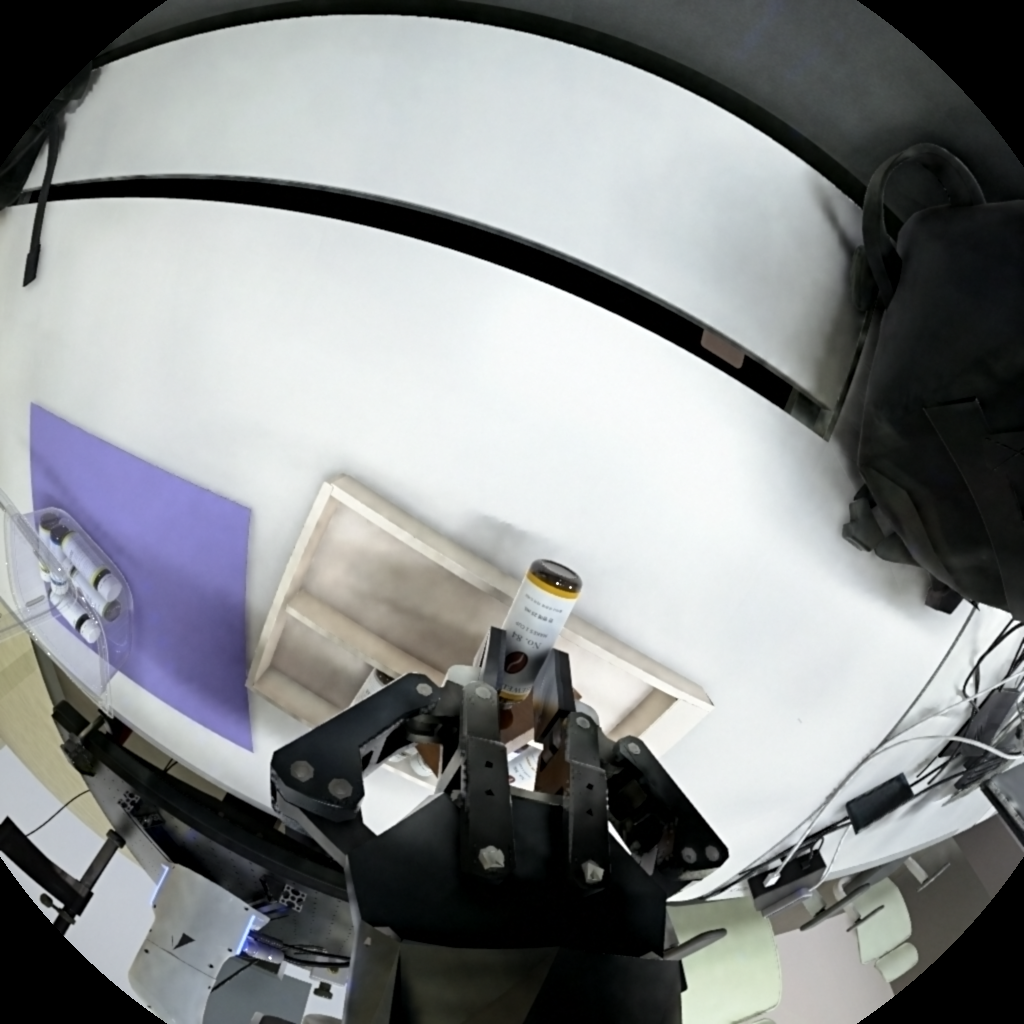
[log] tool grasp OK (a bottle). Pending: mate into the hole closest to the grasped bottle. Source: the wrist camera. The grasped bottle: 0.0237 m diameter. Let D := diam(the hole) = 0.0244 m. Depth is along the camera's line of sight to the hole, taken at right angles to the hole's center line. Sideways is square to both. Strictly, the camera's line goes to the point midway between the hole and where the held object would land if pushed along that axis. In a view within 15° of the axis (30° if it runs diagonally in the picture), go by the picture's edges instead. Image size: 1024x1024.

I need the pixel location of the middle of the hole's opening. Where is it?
(492, 709)
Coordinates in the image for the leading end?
(497, 698)
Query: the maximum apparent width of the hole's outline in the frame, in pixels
51 px
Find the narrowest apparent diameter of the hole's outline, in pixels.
30 px
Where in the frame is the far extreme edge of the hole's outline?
(502, 698)
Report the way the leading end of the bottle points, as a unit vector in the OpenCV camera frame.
[-0.38, 0.91, 0.17]
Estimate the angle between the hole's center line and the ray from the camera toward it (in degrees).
52.5°
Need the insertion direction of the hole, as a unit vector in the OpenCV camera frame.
[-0.56, 0.78, 0.26]
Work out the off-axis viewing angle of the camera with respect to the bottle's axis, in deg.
56.7°
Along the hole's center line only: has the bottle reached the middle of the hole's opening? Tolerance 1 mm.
No
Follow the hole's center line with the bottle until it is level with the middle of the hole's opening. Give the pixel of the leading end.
(487, 708)
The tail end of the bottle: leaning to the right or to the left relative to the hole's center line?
Left
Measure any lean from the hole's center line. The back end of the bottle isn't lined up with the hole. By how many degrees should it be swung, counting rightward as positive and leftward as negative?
+13.5°
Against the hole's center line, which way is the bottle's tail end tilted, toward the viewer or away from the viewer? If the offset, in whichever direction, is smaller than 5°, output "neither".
neither
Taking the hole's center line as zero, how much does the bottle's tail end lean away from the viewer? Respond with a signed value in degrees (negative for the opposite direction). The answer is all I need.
1.4
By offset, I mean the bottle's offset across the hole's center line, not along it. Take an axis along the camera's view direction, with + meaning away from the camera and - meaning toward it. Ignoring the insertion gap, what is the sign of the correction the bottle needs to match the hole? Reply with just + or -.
+
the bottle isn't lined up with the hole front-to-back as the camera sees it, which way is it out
forward, toward the camera
